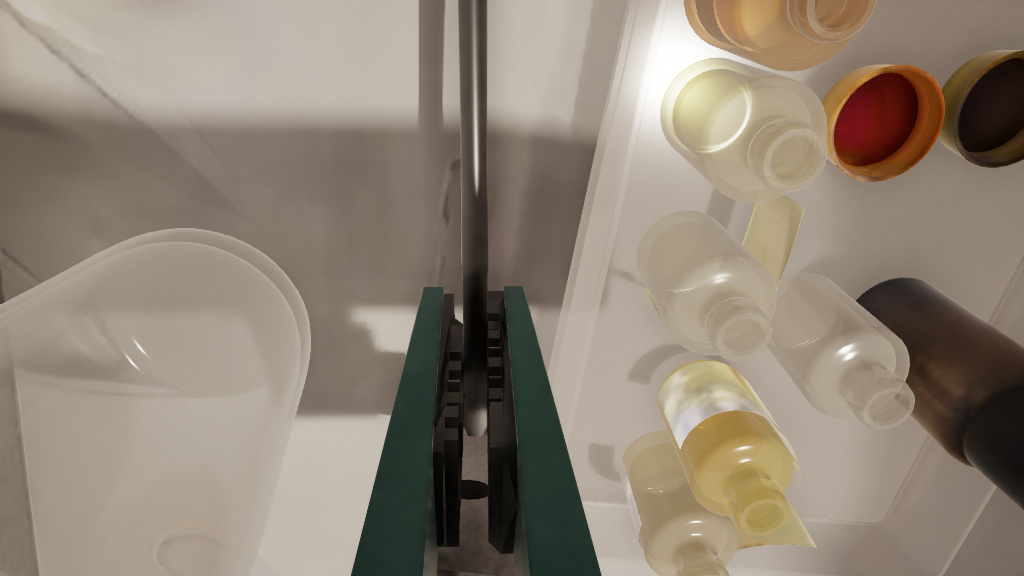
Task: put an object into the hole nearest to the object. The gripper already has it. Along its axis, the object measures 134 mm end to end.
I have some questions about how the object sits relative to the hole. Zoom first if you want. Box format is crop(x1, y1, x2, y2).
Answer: crop(330, 290, 590, 550)
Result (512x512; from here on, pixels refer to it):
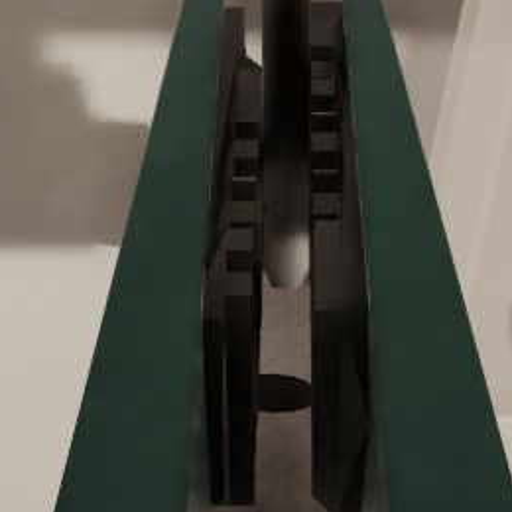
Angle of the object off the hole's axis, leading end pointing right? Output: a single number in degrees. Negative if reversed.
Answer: 9
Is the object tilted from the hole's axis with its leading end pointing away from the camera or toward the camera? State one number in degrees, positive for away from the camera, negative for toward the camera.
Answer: -8
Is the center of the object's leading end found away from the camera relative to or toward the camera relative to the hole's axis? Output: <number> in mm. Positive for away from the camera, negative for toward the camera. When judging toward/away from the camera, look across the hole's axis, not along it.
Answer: 7.7
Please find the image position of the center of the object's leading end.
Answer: (288, 286)
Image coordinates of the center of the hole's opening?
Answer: (273, 393)
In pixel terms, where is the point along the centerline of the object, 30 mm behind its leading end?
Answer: (286, 40)
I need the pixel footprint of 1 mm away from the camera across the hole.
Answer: 6.3
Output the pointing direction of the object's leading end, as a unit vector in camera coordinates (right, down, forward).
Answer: [-0.01, 0.96, 0.29]
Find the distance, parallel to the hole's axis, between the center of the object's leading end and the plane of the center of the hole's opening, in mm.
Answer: 9.0 mm
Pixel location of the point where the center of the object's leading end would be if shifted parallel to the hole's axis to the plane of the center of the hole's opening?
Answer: (278, 347)
